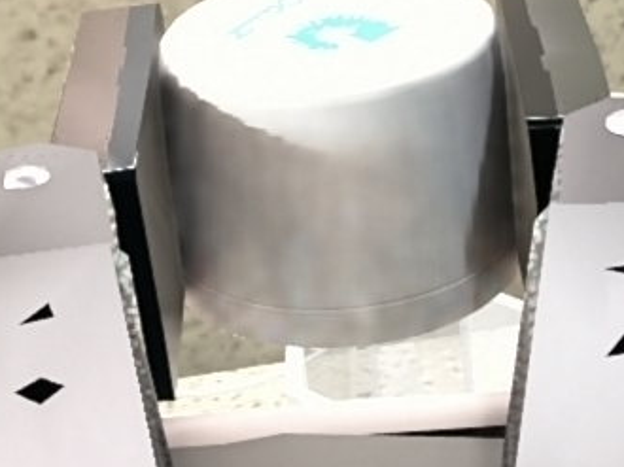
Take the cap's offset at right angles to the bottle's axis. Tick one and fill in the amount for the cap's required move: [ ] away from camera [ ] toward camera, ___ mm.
Toward camera, 1.8 mm
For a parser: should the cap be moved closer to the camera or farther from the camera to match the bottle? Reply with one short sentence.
It should be moved closer to the camera.
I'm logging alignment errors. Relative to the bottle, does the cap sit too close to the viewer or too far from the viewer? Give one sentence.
It sits too far from the viewer.
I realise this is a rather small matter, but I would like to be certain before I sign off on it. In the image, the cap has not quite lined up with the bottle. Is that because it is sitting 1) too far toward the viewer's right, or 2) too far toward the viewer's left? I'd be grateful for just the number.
2
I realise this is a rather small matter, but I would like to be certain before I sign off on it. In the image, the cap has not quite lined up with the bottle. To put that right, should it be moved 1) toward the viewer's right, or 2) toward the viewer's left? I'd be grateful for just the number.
1
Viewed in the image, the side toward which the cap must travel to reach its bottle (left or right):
Right
